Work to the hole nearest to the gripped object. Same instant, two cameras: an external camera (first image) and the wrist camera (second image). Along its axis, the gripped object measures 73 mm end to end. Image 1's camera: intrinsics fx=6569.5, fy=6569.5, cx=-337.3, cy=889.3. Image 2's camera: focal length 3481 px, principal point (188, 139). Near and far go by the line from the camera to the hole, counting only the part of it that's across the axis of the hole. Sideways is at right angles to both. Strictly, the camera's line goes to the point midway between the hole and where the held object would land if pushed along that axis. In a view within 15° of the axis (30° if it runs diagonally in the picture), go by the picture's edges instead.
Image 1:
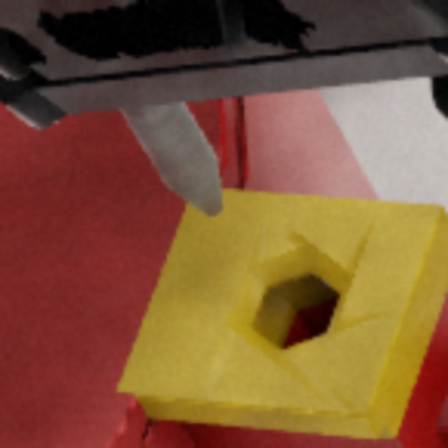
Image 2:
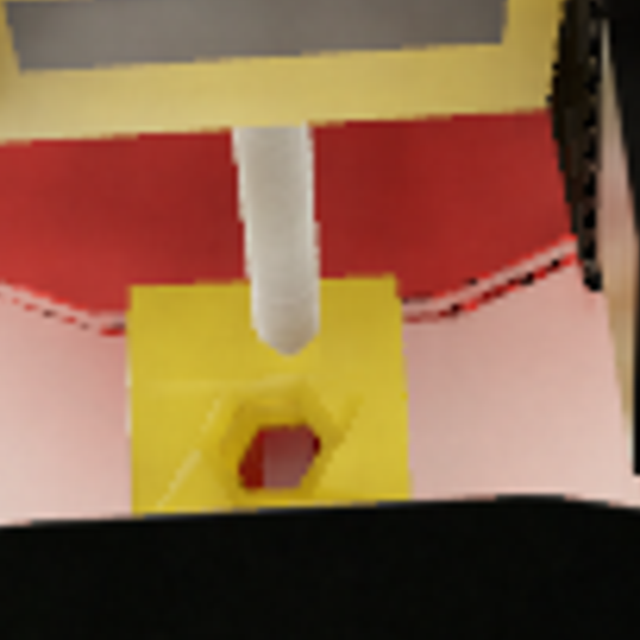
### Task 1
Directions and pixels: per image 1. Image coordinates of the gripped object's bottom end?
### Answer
(214, 209)

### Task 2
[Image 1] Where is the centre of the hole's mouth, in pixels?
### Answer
(289, 300)

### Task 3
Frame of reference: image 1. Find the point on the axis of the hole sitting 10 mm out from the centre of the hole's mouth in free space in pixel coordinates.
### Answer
(242, 220)

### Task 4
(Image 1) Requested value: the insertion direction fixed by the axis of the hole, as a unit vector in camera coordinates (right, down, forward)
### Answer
[0.40, 0.48, 0.78]

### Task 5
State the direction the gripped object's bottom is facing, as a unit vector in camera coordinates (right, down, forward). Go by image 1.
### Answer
[0.40, 0.48, 0.78]

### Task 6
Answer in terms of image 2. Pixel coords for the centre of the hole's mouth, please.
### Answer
(268, 439)

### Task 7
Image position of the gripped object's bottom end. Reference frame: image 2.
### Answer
(289, 346)

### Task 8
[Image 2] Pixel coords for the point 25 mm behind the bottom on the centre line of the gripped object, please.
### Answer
(277, 201)

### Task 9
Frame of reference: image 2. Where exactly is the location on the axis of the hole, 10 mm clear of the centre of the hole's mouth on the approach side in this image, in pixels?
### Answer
(264, 390)

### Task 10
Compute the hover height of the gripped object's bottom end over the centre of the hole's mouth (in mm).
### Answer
8.5 mm

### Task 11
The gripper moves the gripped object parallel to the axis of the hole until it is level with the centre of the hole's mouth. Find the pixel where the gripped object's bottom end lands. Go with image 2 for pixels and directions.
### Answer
(292, 389)

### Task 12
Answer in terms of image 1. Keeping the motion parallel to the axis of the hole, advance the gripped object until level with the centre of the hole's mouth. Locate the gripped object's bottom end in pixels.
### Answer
(255, 277)

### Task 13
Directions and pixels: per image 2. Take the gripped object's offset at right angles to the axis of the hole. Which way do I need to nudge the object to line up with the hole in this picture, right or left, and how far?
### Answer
Left, 1.8 mm

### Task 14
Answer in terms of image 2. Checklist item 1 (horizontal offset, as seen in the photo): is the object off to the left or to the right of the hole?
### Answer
Right

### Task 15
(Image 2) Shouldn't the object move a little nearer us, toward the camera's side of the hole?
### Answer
Yes

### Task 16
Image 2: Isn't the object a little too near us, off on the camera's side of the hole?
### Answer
No

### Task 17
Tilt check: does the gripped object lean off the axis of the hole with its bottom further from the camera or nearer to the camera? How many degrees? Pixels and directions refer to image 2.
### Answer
0°

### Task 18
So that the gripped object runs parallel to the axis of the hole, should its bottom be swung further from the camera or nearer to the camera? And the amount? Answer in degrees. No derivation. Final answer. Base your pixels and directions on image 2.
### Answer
0°
